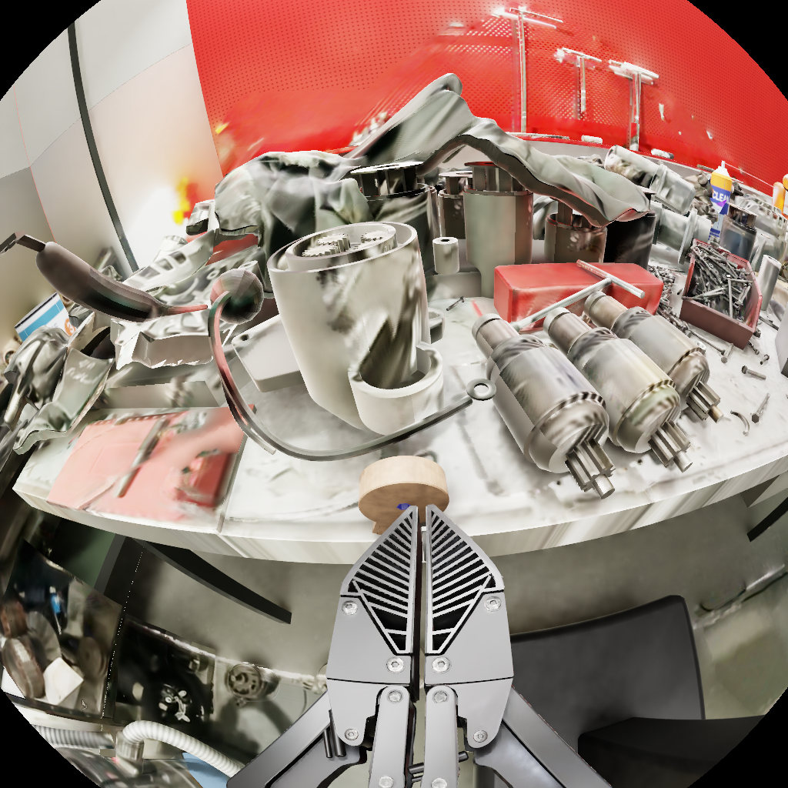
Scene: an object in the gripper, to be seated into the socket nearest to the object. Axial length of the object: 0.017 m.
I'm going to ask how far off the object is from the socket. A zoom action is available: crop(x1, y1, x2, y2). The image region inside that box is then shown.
crop(370, 470, 470, 570)
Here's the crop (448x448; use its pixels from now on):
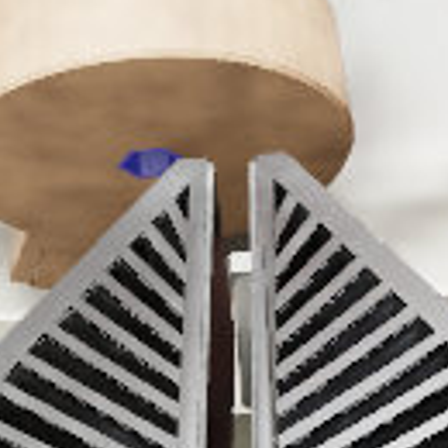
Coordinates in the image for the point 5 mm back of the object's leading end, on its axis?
(247, 303)
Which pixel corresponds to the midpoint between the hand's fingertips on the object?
(242, 259)
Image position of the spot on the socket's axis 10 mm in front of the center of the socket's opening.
(156, 246)
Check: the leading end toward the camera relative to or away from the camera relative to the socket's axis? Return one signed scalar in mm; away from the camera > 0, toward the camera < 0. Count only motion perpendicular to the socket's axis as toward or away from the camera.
2.6
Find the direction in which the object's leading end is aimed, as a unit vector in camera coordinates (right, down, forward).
[-0.01, -0.52, 0.85]
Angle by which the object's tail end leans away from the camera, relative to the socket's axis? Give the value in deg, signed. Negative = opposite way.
-11
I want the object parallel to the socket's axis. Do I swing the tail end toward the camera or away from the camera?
away
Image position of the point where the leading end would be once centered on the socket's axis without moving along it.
(157, 261)
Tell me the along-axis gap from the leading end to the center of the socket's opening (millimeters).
11.7 mm
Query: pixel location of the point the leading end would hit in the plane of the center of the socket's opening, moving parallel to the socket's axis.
(234, 167)
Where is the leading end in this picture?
(244, 264)
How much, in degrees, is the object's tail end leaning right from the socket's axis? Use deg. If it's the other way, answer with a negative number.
-1
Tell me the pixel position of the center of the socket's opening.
(151, 163)
